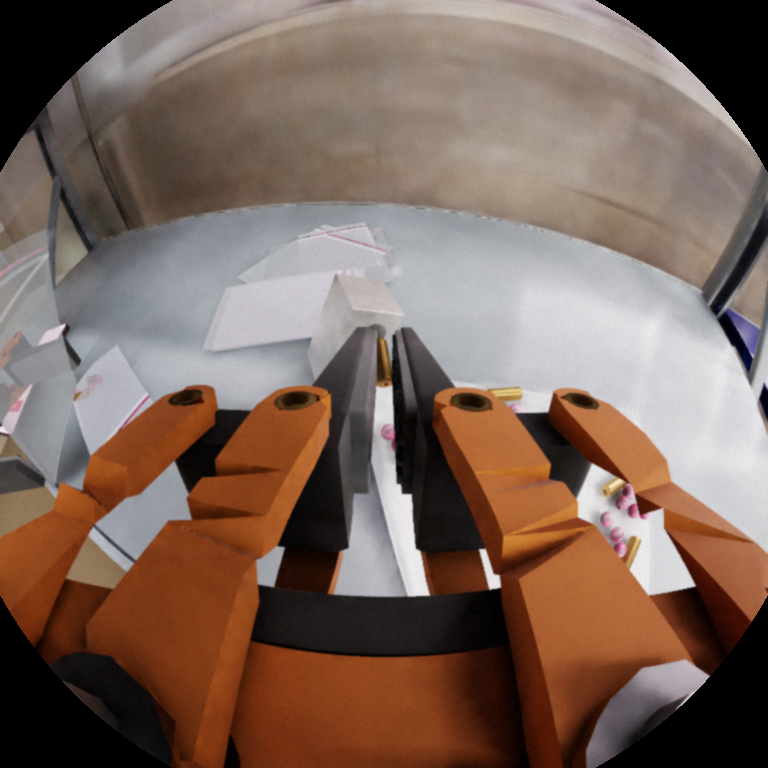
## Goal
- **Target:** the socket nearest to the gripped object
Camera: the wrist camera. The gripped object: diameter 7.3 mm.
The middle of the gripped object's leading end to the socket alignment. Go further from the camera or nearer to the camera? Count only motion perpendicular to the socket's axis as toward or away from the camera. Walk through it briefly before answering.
Leading end at [377, 342], socket at [372, 335]
Gap along the axis ≈ 9.5 mm
Pushed straight in, it lands at [370, 326]
Its miss has a component of 8.4 px nearer to the camera
Scale that way ≈ 1.54 px/mm
Offset = 8.4 / 1.54 = 5.5 mm
=> further
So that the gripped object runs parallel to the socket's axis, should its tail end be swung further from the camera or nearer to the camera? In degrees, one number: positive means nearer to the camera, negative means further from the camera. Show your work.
Leading end at [377, 342]
10 mm back along its center line: [381, 363]
If it were straight, that would be at [386, 359]
The difference has a component of 1.4 px further from the camera
At about 1.51 px/mm, that's 1.4 / 1.51 = 0.9 mm
Its tail end leans asin(0.9 / 10) = 5° that way, so its leading end points nearer to the camera
=> +5
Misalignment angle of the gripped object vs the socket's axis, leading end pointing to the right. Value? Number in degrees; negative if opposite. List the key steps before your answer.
Leading end at [377, 342]
10 mm back along its center line: [381, 363]
If it were straight, that would be at [386, 359]
The difference has a component of 6.1 px to the left
At about 2.56 px/mm, that's 6.1 / 2.56 = 2.4 mm
Its tail end leans asin(2.4 / 10) = 14° that way, so its leading end points to the right
=> +14
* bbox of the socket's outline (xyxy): [358, 324, 386, 345]
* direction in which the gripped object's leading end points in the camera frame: [-0.15, -0.89, 0.43]
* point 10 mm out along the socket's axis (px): [380, 351]
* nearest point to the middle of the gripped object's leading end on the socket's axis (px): [379, 350]
